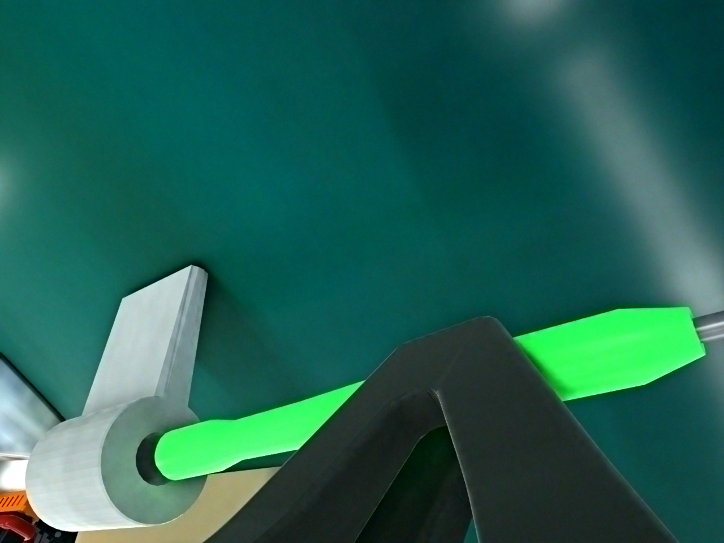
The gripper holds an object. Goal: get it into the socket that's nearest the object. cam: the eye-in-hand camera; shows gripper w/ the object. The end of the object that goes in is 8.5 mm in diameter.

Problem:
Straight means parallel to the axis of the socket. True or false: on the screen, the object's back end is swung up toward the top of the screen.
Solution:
True
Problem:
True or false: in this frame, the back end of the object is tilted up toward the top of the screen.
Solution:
True
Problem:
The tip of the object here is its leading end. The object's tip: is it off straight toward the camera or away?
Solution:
Toward, by 4°.
